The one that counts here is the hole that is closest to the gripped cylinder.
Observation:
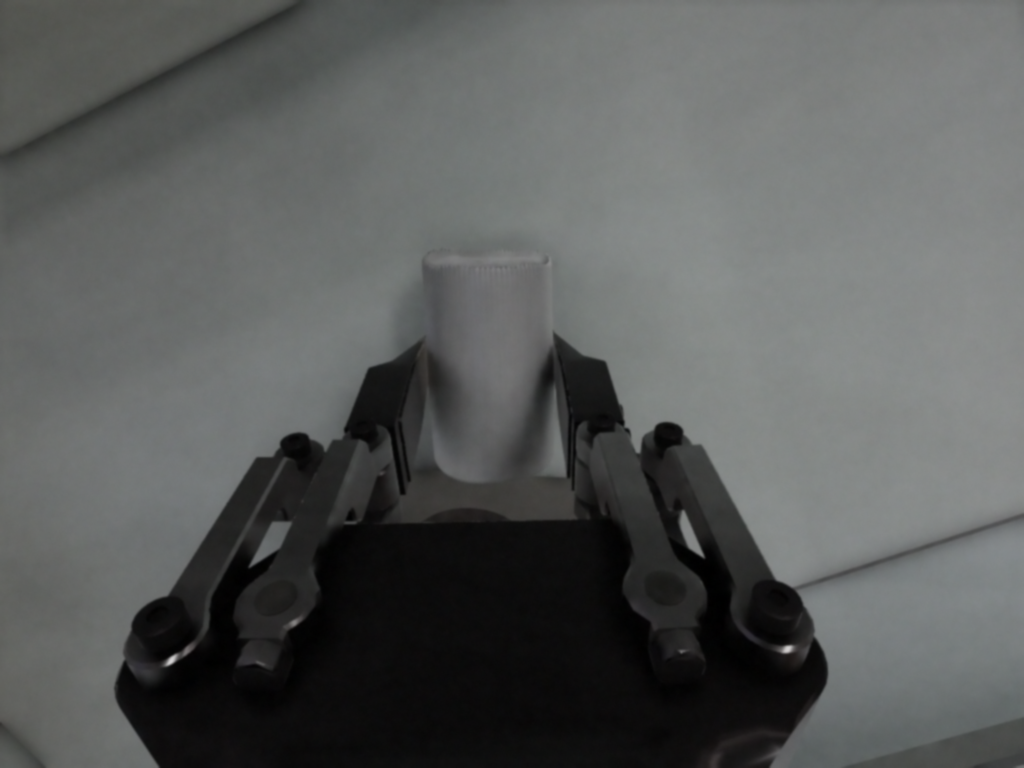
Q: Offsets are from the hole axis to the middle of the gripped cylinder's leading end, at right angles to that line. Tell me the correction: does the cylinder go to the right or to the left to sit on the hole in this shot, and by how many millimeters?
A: To the left, 6 millimeters
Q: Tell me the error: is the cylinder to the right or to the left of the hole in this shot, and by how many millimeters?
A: To the right, 6 millimeters
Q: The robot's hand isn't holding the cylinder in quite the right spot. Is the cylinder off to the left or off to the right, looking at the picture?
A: It's off to the right.
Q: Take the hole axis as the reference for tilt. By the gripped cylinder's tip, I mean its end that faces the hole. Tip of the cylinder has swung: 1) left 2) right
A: 2
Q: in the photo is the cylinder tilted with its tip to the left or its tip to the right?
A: right
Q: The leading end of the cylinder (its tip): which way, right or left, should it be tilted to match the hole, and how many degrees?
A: Left, 6°
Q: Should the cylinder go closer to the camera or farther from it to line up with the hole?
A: Closer
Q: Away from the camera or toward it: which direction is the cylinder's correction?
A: Toward the camera.
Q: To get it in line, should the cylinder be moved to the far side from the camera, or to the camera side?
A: To the camera side, 2 mm.
